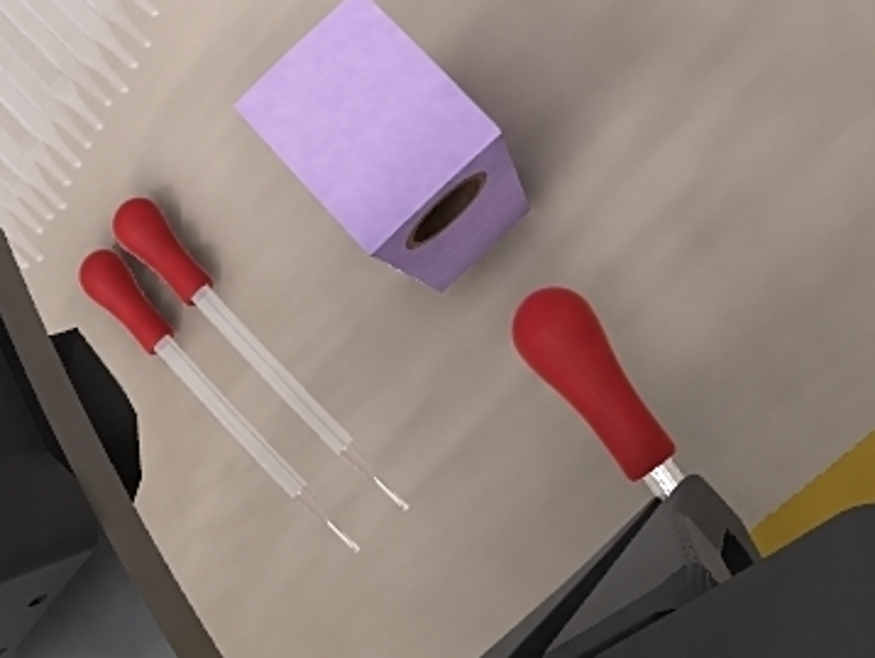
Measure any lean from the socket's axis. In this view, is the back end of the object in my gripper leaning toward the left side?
Yes
